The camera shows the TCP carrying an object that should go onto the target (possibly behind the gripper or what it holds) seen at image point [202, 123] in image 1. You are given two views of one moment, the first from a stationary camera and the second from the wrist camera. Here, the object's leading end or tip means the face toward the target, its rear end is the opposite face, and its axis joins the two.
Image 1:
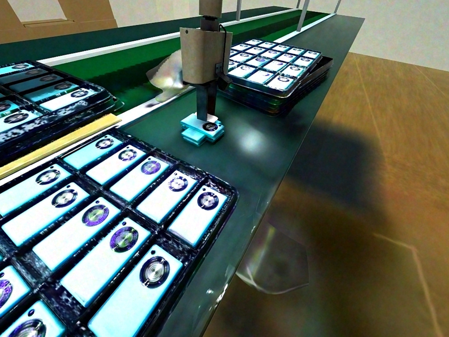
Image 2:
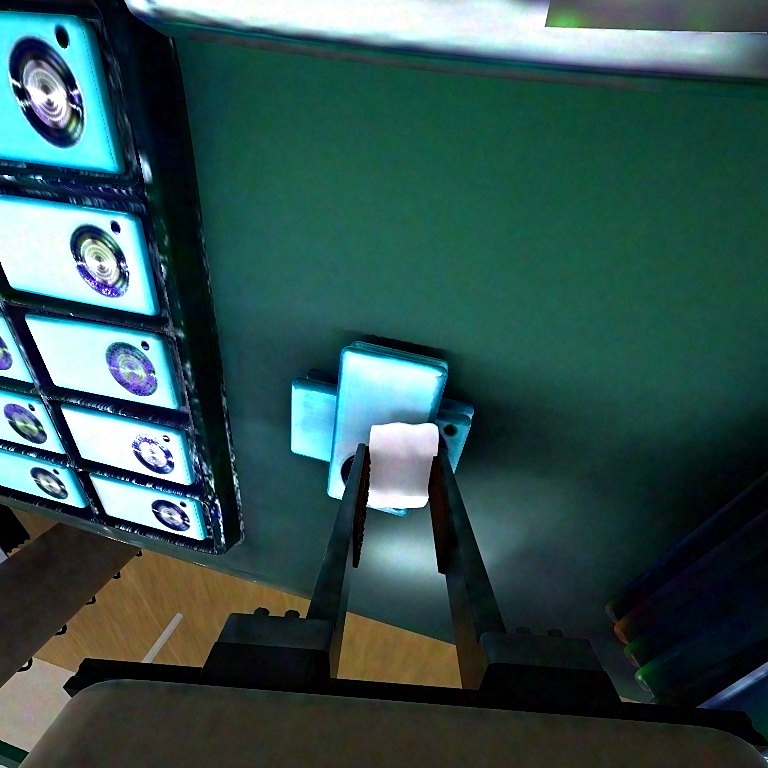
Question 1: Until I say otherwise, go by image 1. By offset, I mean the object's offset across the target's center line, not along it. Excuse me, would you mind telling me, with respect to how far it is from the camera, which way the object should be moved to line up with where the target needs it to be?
Nearer the camera
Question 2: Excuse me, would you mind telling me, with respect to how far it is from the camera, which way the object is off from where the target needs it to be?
Too far from the camera
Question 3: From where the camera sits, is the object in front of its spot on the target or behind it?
behind
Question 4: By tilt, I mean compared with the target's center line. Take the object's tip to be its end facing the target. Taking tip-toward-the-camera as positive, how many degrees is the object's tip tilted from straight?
5.2 degrees
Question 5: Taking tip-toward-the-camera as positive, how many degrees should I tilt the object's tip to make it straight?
-5.2 degrees
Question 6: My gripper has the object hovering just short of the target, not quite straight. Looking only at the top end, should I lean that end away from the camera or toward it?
Toward the camera.
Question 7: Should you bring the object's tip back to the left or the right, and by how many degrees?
The right, 8.1°
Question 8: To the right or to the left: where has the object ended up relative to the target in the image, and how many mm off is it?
To the right, 10.5 mm
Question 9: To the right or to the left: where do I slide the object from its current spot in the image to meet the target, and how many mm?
To the left, 10.5 mm
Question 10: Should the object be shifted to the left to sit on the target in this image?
Yes
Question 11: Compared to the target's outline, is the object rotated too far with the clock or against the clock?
against
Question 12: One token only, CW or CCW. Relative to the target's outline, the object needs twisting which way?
CW
